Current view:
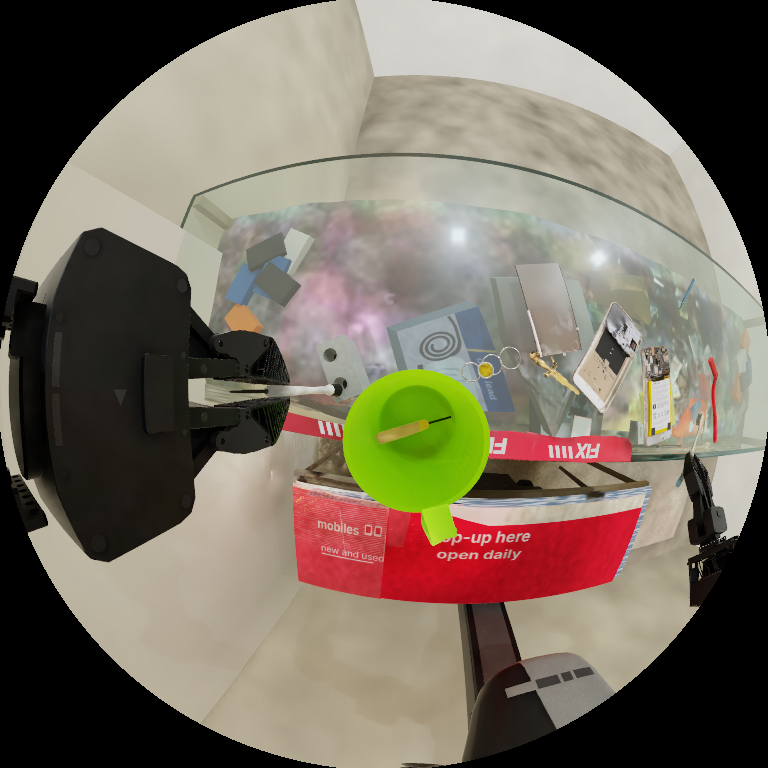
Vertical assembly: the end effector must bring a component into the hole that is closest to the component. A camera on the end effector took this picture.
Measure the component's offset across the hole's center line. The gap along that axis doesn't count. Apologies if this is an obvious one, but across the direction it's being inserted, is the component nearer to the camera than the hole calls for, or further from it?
nearer

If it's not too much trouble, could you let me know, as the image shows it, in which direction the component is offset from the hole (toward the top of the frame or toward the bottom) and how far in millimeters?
Toward the bottom of the frame, 5.9 mm

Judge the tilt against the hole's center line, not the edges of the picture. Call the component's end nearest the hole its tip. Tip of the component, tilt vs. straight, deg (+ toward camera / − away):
15°

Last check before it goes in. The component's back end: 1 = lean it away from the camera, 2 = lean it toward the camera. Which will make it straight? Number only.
2
